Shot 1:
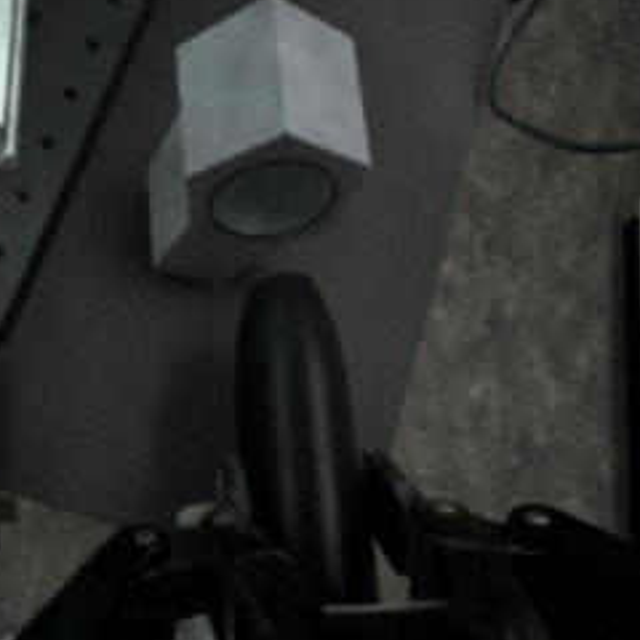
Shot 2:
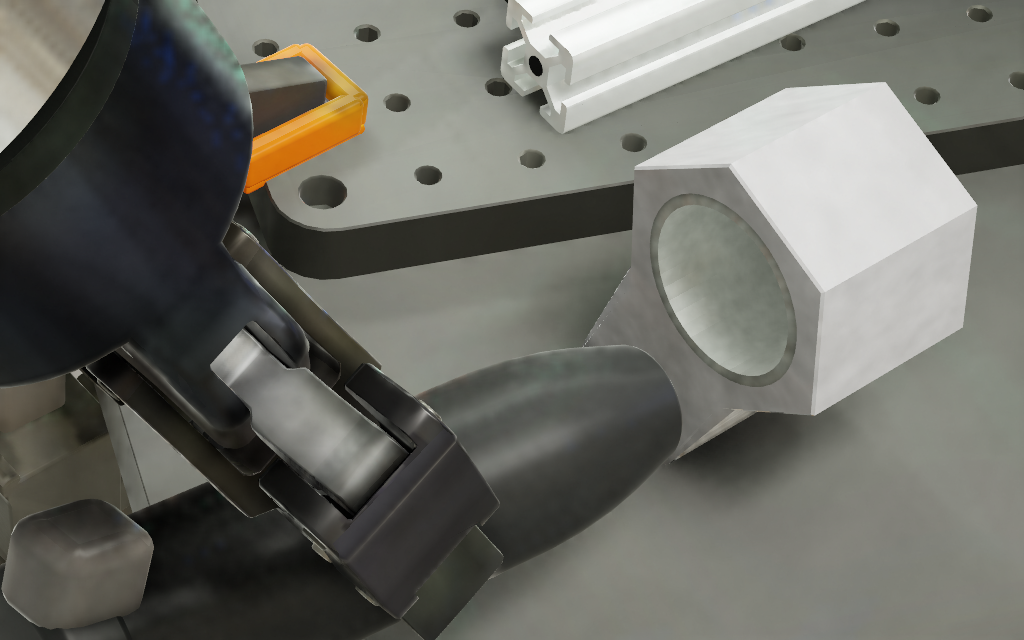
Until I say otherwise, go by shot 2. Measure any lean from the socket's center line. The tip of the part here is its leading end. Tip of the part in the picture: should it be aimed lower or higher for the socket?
higher
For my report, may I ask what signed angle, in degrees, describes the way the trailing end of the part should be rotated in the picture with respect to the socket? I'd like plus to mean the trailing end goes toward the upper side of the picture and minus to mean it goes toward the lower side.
-5°
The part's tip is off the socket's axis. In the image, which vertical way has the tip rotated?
Down
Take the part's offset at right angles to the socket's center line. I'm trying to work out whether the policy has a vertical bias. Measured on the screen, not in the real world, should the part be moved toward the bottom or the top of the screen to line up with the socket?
Top
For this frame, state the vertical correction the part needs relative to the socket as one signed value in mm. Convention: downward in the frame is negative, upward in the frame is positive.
+11.9 mm
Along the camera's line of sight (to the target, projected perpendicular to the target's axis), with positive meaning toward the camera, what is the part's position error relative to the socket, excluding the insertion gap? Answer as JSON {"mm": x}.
{"mm": -9.4}
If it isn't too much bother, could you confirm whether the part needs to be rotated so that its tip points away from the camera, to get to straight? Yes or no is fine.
No
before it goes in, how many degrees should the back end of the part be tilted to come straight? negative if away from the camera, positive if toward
-4°
